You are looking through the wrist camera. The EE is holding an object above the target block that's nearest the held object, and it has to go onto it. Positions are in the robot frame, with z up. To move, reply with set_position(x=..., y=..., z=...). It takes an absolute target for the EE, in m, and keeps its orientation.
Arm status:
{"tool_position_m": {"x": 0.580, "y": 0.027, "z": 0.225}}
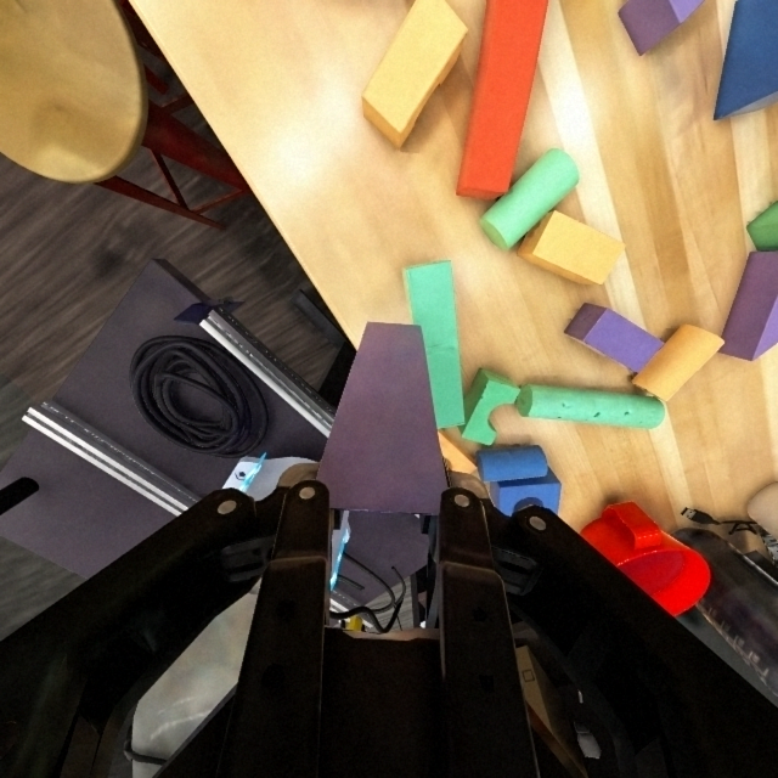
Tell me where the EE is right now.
{"x": 0.580, "y": 0.027, "z": 0.225}
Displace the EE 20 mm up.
set_position(x=0.580, y=0.027, z=0.245)
